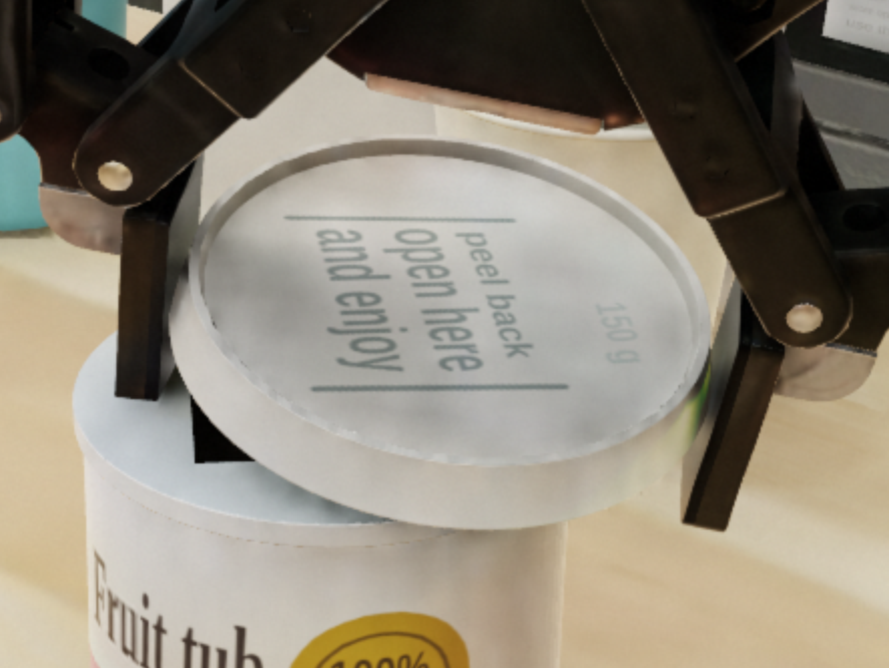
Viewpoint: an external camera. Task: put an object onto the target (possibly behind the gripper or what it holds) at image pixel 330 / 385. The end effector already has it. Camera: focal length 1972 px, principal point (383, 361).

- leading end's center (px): (442, 336)
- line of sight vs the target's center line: 62.0°
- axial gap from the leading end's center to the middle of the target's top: 9.6 mm
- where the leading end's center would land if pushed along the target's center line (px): (439, 394)
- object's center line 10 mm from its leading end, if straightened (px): (445, 274)
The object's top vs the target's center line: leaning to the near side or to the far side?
near side
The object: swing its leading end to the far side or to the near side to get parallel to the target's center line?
near side
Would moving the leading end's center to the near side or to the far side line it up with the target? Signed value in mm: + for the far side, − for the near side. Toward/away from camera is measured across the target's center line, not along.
1.8
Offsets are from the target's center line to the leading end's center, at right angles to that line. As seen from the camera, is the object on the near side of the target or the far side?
near
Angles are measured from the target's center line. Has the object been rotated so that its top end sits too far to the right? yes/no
yes
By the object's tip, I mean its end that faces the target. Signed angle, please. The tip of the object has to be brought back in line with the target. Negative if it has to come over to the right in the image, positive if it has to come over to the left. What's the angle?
-5.6°
